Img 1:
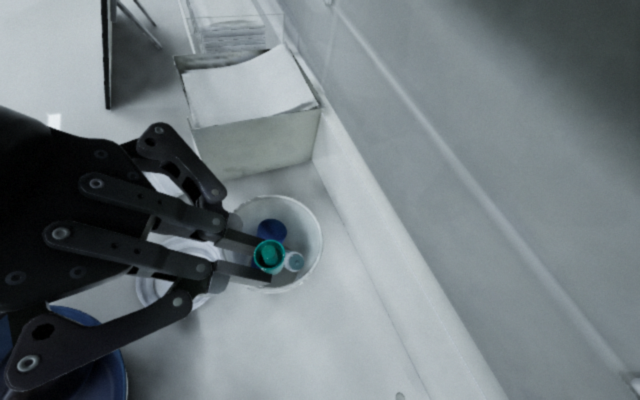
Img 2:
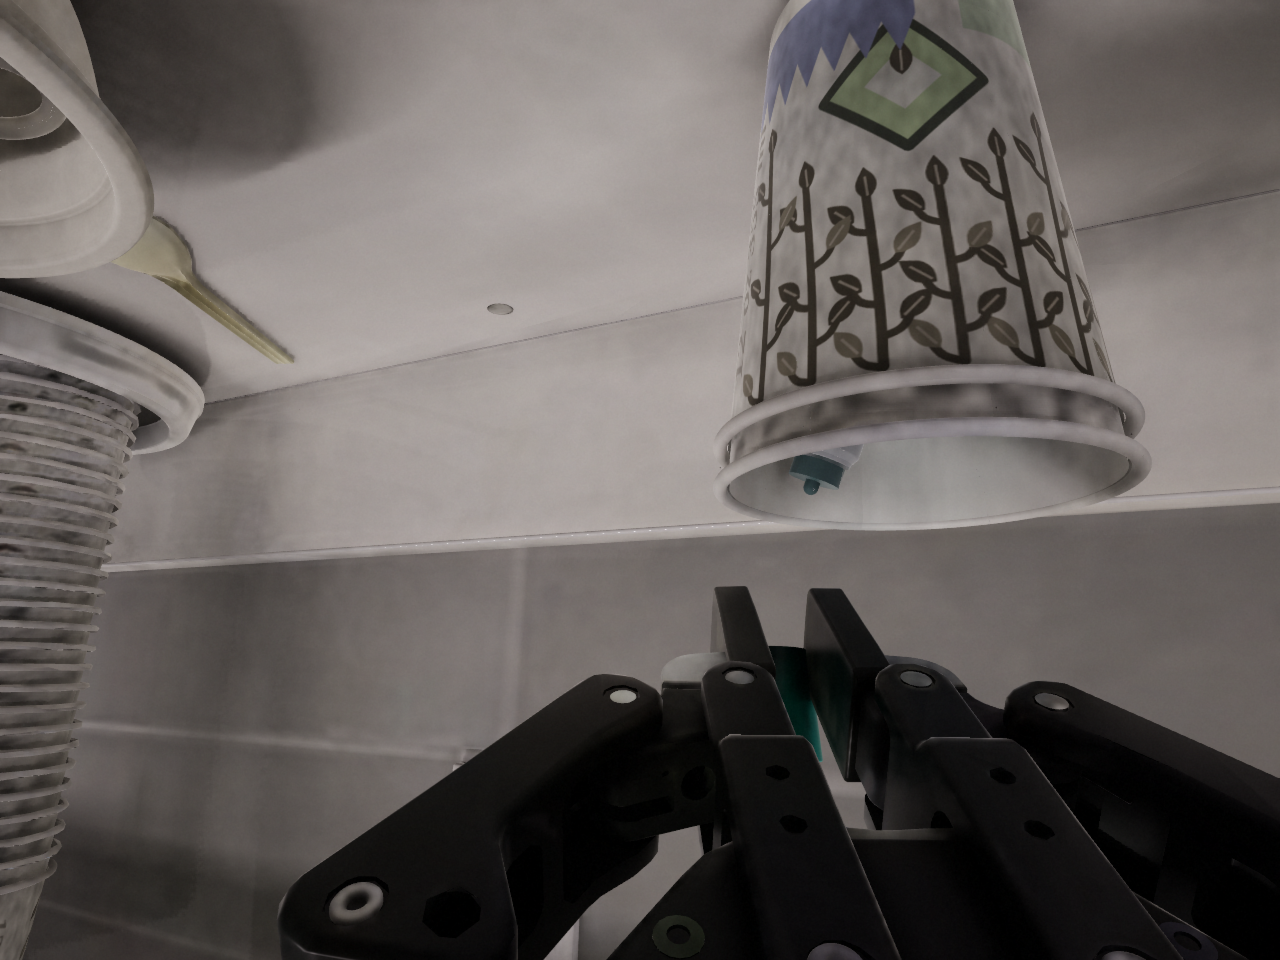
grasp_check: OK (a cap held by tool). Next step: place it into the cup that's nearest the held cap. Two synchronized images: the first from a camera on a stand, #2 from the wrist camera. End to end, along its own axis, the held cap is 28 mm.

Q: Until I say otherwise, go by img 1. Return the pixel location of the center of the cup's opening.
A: [273, 238]

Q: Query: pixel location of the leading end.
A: [272, 263]

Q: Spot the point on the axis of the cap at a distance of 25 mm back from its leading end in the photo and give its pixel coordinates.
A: [269, 253]

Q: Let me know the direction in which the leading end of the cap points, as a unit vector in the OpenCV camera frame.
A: [-0.08, 0.49, 0.87]

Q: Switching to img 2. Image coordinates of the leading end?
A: [773, 650]

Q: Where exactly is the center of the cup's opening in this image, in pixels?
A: [913, 493]

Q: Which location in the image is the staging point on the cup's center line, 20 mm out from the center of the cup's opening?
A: [919, 582]

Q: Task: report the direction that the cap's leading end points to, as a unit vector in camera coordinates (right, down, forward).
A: [0.03, -0.94, 0.33]

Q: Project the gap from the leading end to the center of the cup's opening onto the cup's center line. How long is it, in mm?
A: 35.1 mm

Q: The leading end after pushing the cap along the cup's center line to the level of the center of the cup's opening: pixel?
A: [771, 494]

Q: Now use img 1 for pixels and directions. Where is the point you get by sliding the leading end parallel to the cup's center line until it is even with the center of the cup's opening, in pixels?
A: [273, 274]

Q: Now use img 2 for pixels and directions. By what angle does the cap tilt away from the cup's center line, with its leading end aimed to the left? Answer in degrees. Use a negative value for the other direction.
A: +1

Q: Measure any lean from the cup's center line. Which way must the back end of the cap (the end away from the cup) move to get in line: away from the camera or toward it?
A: Away from the camera

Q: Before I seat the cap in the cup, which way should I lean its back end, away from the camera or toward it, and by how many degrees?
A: Away from the camera, by 5 degrees.
